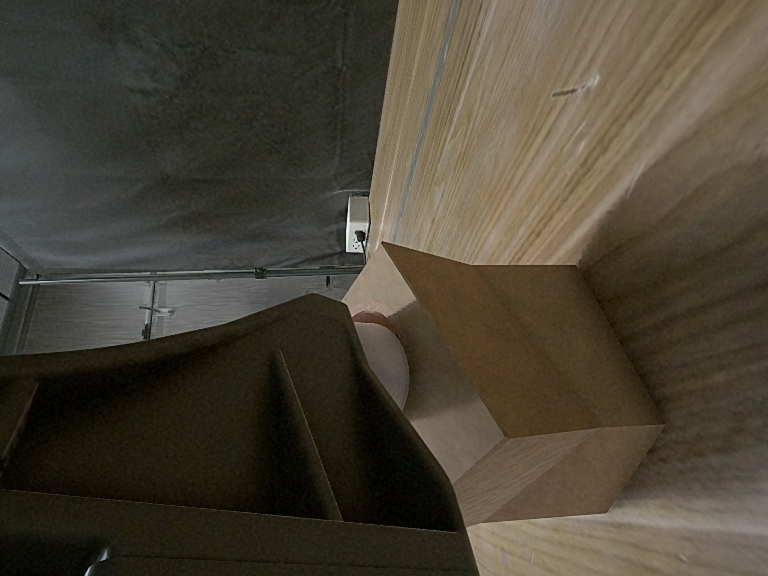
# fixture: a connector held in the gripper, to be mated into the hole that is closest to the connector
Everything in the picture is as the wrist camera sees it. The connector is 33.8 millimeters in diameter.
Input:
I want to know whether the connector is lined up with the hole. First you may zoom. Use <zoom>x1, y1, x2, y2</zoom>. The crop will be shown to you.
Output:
<zoom>280, 260, 510, 490</zoom>
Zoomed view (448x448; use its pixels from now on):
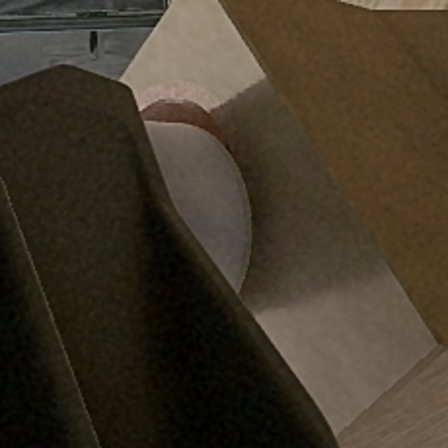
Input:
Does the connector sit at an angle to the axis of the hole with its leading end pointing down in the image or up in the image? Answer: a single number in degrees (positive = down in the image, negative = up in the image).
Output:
-3
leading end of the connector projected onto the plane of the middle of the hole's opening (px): (189, 226)
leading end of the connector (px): (180, 225)
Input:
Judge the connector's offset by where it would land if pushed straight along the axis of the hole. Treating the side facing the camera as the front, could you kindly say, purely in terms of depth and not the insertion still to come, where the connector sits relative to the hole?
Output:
In front of it
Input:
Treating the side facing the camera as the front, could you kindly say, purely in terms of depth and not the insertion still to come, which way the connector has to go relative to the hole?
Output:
Toward the back
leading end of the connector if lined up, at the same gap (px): (156, 204)
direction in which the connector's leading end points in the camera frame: [0.73, 0.09, 0.68]
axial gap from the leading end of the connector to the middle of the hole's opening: 1.9 mm
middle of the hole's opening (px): (164, 204)
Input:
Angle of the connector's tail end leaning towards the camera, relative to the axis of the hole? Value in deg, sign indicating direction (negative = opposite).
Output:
2
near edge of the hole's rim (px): (239, 206)
